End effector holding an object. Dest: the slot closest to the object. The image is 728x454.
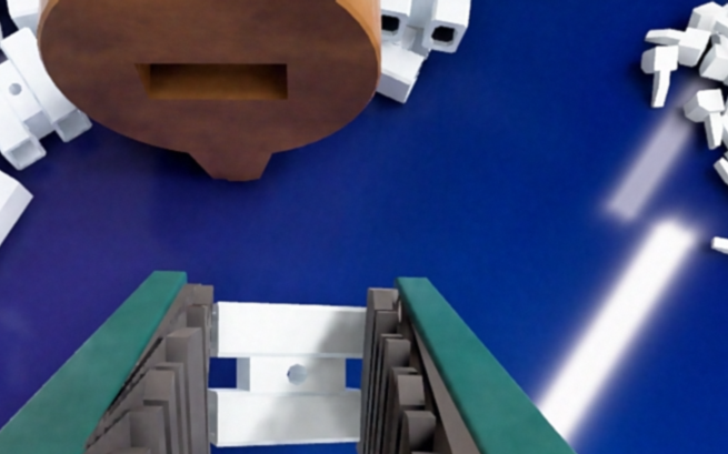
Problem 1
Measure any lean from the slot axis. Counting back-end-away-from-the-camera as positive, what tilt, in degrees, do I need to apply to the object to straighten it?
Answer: -8 degrees
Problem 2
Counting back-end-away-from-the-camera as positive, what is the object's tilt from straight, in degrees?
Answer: 8 degrees
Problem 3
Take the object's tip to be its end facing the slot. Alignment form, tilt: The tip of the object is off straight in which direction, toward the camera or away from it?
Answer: The tip is off straight by 8° toward the camera.
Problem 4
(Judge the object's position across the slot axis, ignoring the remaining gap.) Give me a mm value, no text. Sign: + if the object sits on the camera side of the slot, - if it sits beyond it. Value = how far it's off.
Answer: 6.1
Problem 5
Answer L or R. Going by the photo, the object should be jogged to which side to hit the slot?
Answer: L
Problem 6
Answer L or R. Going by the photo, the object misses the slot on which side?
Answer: R
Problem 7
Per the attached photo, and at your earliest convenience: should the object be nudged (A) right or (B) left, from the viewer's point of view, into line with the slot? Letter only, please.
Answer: B
